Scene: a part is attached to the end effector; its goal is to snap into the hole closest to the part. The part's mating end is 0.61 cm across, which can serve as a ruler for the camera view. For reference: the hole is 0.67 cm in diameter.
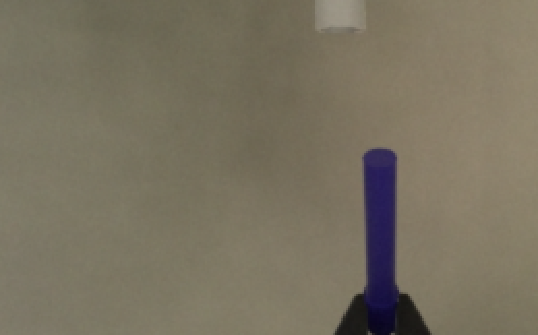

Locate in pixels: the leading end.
(379, 157)
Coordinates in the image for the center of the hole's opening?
(340, 30)
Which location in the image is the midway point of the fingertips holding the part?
(381, 312)
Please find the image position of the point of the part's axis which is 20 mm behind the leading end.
(380, 239)
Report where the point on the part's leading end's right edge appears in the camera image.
(397, 157)
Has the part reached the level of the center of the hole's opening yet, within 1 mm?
No
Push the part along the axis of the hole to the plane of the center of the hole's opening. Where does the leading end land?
(377, 32)
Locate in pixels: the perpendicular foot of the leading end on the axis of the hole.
(344, 160)
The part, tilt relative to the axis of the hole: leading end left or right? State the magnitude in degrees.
1° left
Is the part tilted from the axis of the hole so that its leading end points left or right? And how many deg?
1° left
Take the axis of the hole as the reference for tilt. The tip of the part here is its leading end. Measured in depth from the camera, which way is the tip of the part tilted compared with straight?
Toward the camera
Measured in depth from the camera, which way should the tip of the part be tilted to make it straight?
Away from the camera
